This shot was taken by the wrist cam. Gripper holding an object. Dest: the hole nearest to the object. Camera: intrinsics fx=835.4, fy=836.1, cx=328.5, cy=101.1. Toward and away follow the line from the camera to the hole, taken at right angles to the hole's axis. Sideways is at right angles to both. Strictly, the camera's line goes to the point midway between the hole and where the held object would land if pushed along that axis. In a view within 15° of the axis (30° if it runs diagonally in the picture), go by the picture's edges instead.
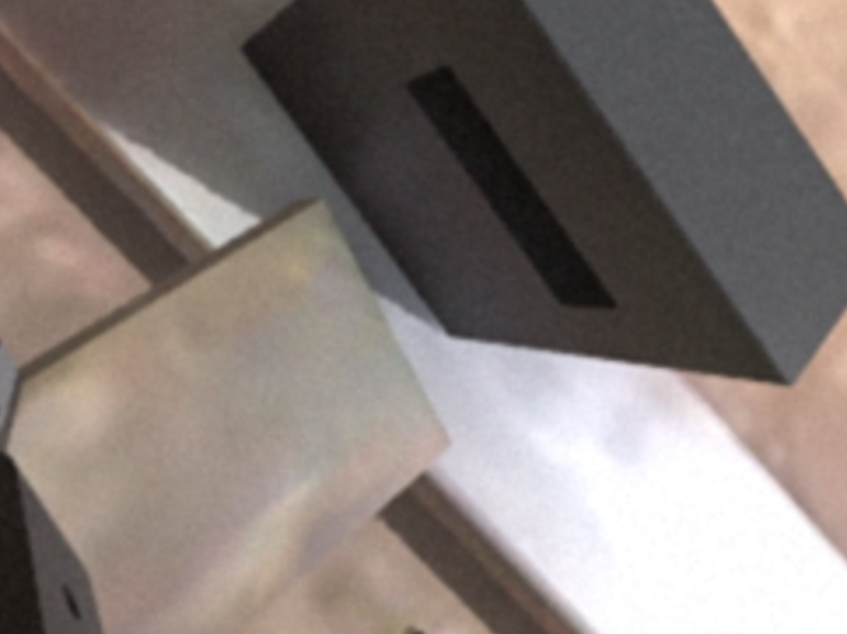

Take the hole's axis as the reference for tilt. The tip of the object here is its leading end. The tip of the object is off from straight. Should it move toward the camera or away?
toward
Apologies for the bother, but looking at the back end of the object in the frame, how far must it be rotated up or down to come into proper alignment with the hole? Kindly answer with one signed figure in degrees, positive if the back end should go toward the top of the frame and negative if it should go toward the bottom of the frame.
-6°
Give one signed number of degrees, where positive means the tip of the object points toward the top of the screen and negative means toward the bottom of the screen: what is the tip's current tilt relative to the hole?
-6
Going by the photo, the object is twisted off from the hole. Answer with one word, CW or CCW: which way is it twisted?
CW
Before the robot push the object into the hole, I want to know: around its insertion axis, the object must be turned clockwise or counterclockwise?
Counterclockwise
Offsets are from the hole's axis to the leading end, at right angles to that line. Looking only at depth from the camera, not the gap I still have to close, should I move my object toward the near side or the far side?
Toward the near side.
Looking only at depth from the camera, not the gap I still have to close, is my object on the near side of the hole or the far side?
It's on the far side.
